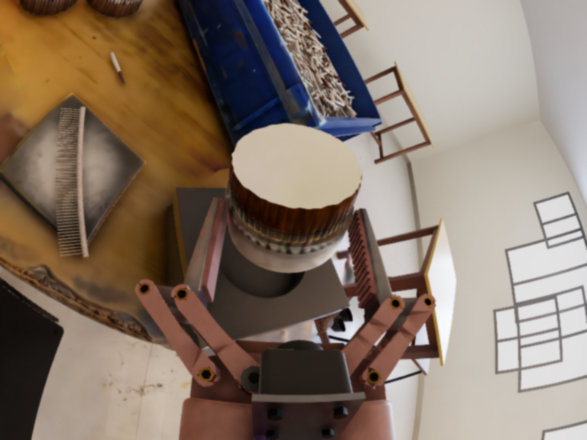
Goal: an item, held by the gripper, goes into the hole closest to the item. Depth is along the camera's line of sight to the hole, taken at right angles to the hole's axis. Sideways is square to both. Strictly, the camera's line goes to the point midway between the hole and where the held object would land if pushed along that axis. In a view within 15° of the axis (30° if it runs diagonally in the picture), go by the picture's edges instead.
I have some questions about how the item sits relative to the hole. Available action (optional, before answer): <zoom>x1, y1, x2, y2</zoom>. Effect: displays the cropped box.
<zoom>170, 90, 430, 350</zoom>
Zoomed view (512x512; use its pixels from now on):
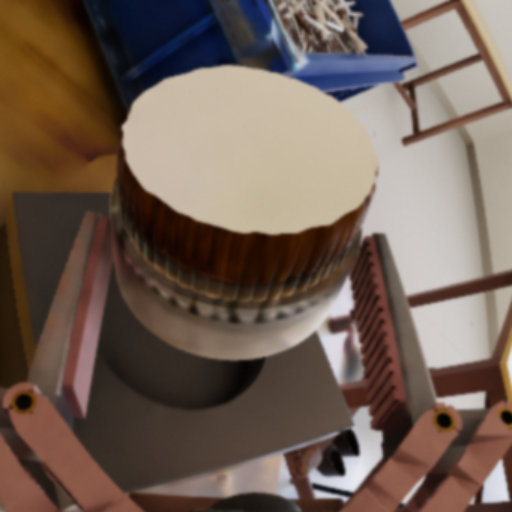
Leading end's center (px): (228, 259)
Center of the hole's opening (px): (181, 314)
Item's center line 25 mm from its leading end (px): (237, 212)
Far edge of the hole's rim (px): (228, 258)
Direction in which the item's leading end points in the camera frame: [-0.13, 0.61, 0.78]
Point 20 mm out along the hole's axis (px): (200, 291)
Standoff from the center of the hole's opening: 45.4 mm
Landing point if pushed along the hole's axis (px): (181, 315)
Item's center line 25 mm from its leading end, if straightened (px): (263, 218)

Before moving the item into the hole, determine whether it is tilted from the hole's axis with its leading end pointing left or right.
Right

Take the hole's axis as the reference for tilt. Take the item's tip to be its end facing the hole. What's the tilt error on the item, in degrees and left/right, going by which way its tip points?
18° right

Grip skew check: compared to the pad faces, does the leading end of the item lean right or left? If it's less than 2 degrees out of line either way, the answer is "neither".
neither
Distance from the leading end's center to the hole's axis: 0.5 mm
